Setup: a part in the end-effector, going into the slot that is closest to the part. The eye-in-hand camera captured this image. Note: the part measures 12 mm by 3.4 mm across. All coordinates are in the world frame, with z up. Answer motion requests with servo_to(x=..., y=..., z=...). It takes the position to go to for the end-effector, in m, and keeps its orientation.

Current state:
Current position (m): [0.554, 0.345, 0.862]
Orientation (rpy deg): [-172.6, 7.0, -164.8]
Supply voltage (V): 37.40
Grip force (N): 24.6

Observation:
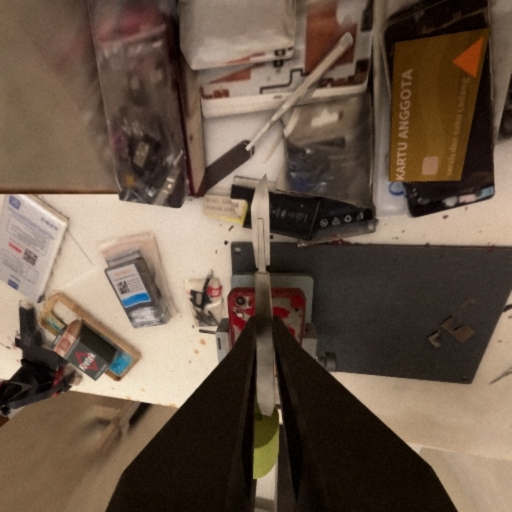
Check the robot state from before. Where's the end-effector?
[0.554, 0.345, 0.862]
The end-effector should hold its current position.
servo_to(x=0.554, y=0.345, z=0.862)
